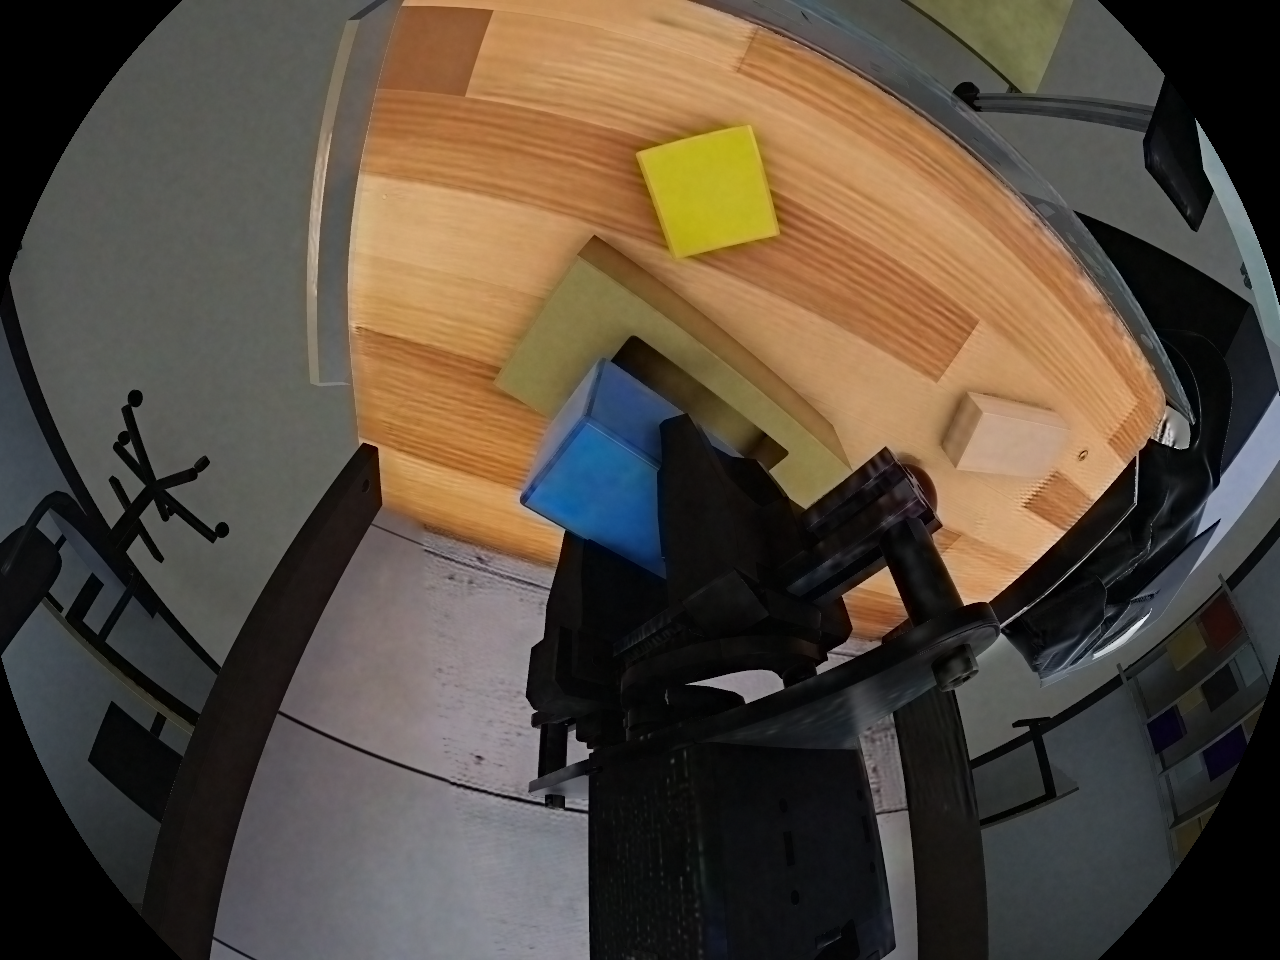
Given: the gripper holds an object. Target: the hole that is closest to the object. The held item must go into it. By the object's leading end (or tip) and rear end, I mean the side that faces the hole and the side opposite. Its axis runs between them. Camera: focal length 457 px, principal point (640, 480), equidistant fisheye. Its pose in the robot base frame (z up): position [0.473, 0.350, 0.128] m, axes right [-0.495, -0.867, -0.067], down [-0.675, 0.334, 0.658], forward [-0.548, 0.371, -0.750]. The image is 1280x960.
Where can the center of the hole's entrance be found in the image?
(685, 430)
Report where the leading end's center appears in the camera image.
(665, 456)
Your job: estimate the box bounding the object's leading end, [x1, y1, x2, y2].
[542, 353, 779, 535]
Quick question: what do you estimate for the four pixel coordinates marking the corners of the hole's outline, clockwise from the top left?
(632, 333), (791, 453), (724, 506), (571, 408)
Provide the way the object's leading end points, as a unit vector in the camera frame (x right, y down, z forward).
[0.06, -0.63, 0.77]
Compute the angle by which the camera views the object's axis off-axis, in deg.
36°
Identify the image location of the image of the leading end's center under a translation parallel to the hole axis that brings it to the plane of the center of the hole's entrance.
(666, 416)
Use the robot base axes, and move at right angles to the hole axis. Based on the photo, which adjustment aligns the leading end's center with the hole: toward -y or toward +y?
-y
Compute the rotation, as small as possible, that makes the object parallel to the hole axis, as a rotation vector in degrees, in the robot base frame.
[-1, -1, 0]
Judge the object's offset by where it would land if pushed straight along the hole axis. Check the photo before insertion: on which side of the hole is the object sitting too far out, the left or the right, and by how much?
The left, 5.8 mm
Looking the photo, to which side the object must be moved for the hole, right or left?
Right
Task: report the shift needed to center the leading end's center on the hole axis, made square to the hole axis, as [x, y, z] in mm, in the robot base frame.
[-7.3, -2.7, 0.0]
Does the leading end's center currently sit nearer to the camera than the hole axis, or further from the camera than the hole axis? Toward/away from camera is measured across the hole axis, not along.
nearer
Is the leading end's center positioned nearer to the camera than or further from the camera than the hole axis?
nearer
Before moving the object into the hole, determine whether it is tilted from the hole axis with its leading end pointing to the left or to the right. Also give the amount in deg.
left, 1°
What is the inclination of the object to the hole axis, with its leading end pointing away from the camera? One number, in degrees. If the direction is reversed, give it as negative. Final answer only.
2
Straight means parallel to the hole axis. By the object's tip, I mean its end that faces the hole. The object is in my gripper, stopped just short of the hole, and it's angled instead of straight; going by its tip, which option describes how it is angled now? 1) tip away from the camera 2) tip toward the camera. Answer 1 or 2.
1
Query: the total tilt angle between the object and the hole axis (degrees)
2°
